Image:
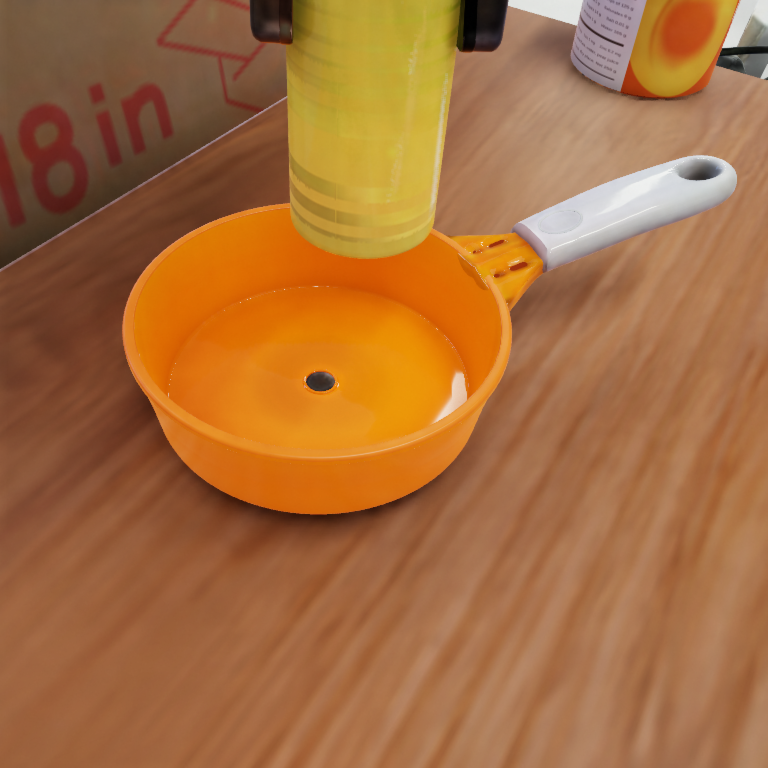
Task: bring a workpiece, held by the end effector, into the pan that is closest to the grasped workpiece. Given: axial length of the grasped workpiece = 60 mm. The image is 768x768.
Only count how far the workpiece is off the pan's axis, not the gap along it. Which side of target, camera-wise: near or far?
Near.
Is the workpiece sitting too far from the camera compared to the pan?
No
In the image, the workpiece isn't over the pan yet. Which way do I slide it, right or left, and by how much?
Left, 8.3 mm
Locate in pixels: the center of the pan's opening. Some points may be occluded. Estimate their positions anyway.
(321, 308)
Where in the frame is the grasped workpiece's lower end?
(362, 216)
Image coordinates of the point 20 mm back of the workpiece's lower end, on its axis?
(367, 126)
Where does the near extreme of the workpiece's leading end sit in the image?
(362, 260)
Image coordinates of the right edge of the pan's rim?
(500, 316)
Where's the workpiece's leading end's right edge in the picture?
(433, 219)
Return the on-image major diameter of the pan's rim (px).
367
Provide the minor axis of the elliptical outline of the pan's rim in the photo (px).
240
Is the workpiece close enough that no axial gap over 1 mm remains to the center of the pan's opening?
no
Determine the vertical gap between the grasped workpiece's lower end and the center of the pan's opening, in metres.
0.0282
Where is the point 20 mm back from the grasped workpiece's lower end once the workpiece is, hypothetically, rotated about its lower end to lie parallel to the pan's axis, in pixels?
(367, 125)
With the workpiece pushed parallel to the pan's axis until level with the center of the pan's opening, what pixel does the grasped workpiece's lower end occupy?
(356, 320)
